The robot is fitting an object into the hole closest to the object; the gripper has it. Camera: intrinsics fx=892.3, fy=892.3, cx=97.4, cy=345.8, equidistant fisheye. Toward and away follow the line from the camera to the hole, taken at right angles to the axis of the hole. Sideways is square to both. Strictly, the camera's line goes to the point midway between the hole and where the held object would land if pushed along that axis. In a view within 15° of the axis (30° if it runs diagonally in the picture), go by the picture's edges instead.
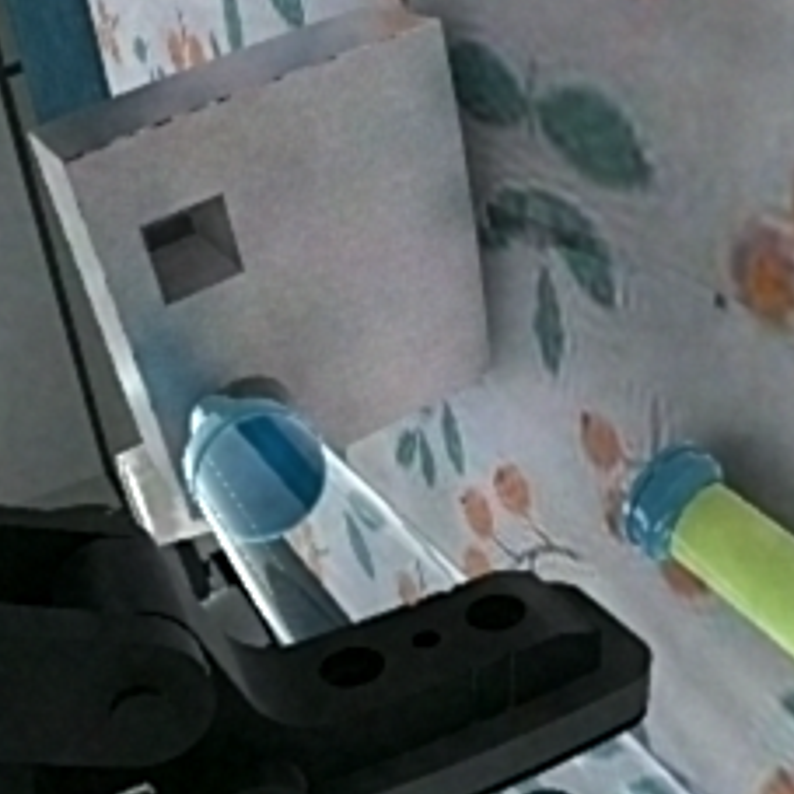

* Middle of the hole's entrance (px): (246, 427)
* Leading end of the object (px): (213, 416)
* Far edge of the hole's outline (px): (273, 460)
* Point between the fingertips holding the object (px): (557, 774)
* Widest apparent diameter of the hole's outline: 114 px
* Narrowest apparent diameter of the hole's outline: 88 px
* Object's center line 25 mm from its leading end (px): (238, 447)
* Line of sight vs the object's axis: 22.5°
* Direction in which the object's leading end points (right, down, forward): [-0.12, -0.22, 0.97]
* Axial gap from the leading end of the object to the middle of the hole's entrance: 1.8 mm
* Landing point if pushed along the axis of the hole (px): (210, 413)

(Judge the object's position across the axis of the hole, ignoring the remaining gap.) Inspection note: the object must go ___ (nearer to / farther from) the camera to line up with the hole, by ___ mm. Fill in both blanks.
Farther from, 11.5 mm

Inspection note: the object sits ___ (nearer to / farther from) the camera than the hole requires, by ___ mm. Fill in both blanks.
Nearer to, 11.5 mm

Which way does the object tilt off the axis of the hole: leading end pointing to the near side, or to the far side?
Far side

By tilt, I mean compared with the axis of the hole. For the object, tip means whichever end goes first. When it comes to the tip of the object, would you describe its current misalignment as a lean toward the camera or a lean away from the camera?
Away
